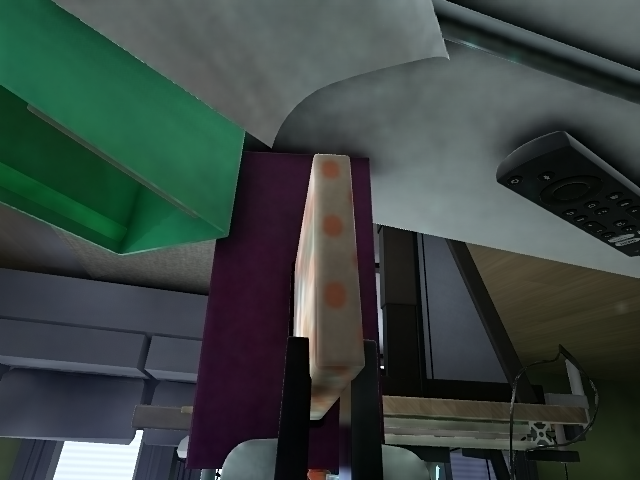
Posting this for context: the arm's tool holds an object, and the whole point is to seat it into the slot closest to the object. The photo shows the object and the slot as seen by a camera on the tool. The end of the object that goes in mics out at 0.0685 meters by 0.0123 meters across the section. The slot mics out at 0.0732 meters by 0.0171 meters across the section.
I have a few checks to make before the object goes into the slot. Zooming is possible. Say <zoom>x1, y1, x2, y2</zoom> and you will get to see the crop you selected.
<zoom>180, 150, 510, 480</zoom>
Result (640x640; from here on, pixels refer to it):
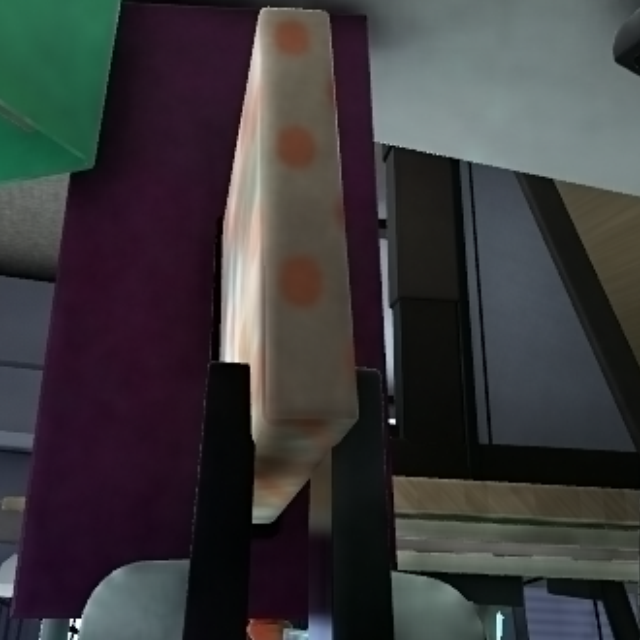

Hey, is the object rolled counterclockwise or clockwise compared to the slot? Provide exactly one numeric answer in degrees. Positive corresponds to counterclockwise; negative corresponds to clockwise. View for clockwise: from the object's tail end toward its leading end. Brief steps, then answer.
Across its leading end, its midline runs from [219, 358] to [272, 359]
Matched to the slot, that would run from [219, 357] to [272, 359]
So it's rolled about 1° counterclockwise
=> 1

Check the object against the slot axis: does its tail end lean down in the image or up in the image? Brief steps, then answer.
Leading end at [246, 358]
50 mm back along its center line: [266, 263]
If it were straight, that would be at [258, 295]
The difference has a component of 32.9 px up in the image
At about 5.75 px/mm, that's 32.9 / 5.75 = 5.7 mm
Its tail end leans asin(5.7 / 50) = 7° that way, so its leading end points down in the image
=> Up

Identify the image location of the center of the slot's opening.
[246, 362]

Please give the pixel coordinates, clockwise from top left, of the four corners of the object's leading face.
[222, 223], [270, 225], [275, 524], [216, 524]

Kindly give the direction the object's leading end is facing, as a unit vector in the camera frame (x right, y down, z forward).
[-0.10, 0.53, 0.84]

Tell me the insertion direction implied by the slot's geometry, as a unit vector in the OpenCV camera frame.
[-0.07, 0.43, 0.90]

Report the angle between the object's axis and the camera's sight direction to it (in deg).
19

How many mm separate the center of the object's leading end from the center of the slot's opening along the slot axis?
Can't tell exactly when looking along the axis: about 0 to 12 mm. A look from the side would help.

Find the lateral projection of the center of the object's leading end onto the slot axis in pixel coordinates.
[247, 358]
